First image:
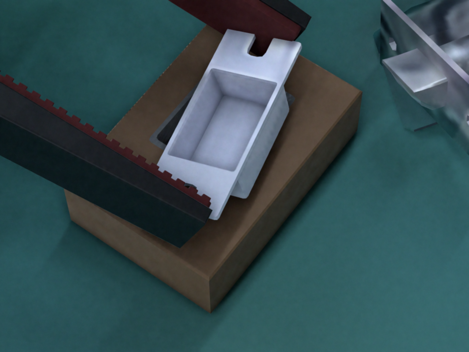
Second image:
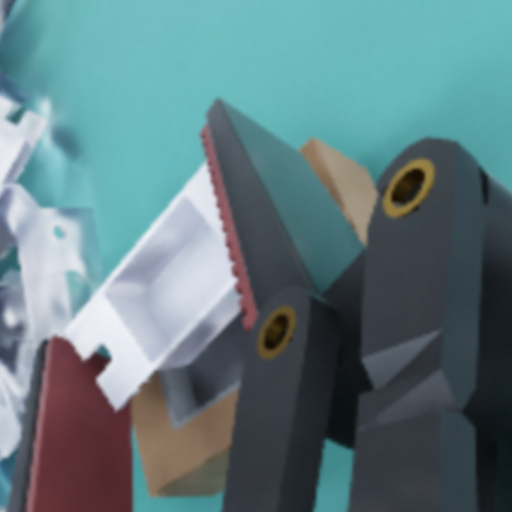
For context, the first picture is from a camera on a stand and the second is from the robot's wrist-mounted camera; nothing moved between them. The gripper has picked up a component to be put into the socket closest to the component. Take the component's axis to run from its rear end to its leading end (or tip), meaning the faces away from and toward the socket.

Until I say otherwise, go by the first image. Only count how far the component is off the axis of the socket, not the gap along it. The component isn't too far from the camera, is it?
No, it isn't.
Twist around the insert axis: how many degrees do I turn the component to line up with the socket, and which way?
12°, clockwise
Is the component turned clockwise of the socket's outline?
No.
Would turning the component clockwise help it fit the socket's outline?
Yes.
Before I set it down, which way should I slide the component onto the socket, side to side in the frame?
Left
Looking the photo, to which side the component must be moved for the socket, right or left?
Left
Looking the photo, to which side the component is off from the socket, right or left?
Right
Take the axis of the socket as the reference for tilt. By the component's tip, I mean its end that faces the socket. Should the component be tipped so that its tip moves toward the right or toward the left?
Its tip should move toward the left.
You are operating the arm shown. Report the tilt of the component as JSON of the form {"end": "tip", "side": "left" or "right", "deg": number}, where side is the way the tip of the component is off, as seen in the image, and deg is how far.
{"end": "tip", "side": "right", "deg": 14}
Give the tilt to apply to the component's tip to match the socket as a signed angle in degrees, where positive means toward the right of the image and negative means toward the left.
-14°
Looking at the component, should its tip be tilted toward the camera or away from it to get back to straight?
away
